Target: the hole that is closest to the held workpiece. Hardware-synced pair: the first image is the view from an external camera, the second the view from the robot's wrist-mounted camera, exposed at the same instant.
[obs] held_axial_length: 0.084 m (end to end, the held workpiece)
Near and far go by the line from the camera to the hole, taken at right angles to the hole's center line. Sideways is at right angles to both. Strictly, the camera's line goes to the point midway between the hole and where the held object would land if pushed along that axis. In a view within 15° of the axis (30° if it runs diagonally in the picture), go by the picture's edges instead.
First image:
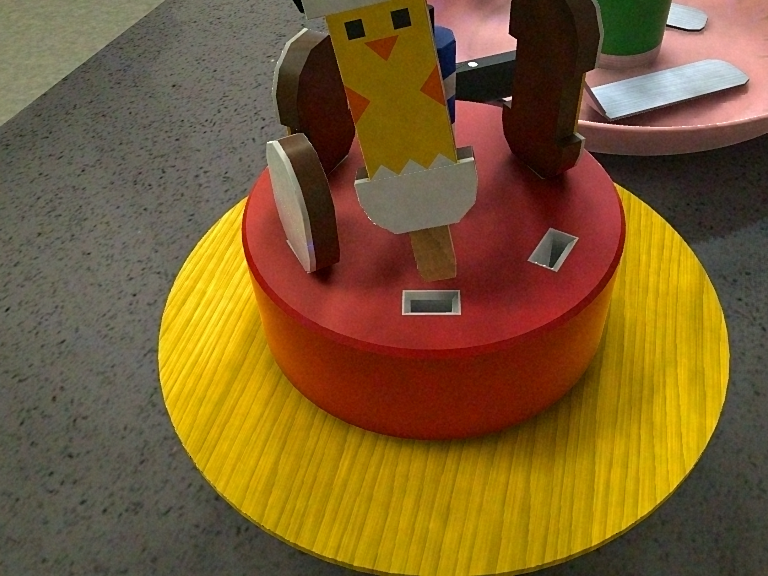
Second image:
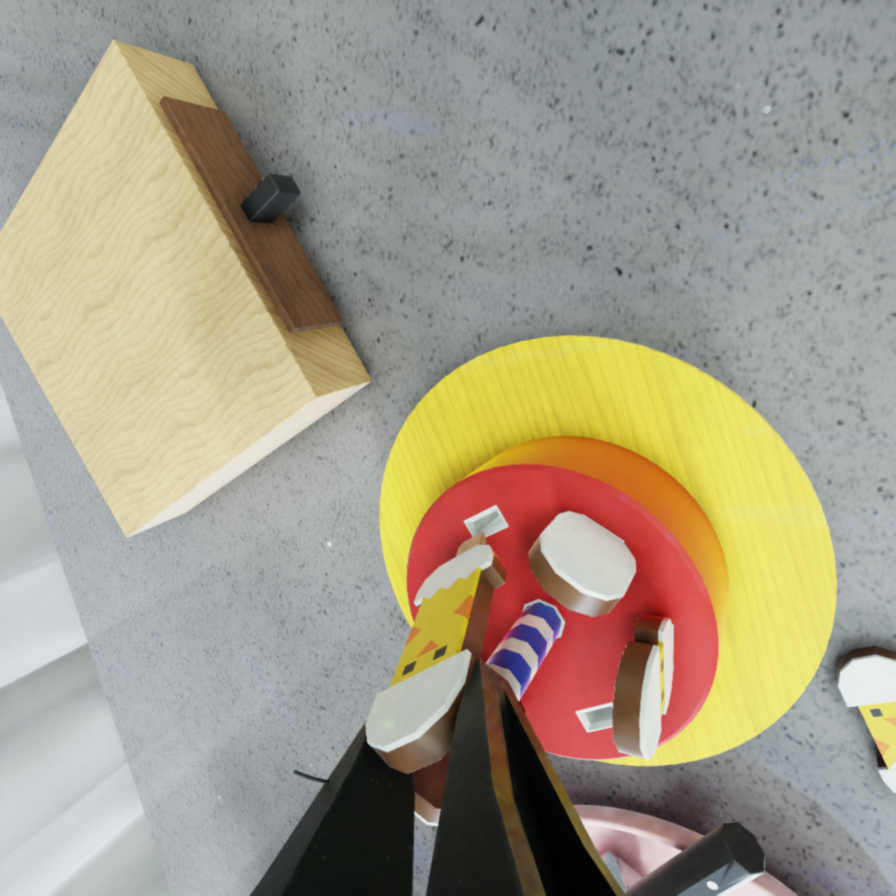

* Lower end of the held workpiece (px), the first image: [440, 278]
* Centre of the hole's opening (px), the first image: [431, 302]
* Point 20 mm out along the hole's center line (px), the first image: [431, 242]
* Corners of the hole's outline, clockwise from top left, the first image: [406, 293], [455, 293], [456, 311], [406, 311]
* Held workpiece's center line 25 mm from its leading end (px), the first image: [418, 185]
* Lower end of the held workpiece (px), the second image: [474, 538]
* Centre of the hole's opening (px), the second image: [485, 523]
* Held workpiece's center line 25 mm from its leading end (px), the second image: [461, 582]
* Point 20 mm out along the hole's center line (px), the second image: [457, 548]
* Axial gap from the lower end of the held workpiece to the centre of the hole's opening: 6.6 mm
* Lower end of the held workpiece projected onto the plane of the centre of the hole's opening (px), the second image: [483, 530]
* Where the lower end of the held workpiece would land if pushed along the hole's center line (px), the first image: [440, 297]
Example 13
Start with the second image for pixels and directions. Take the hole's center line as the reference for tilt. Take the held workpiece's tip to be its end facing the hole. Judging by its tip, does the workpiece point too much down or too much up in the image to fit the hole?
up
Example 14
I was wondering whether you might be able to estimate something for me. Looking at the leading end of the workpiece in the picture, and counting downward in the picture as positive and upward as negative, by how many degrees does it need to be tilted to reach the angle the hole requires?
+16°
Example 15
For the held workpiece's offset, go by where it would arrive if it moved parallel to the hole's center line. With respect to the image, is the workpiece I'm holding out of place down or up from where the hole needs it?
down
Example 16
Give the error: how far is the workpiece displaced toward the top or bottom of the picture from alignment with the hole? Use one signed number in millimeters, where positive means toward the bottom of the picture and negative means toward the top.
+1.0 mm
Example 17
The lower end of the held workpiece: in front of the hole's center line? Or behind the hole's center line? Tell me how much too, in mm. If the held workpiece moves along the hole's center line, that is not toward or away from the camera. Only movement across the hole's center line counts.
2.5 mm behind
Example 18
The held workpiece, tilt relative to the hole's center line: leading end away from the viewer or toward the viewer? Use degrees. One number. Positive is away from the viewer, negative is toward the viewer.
+8
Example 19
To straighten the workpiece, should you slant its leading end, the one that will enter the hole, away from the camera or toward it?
toward
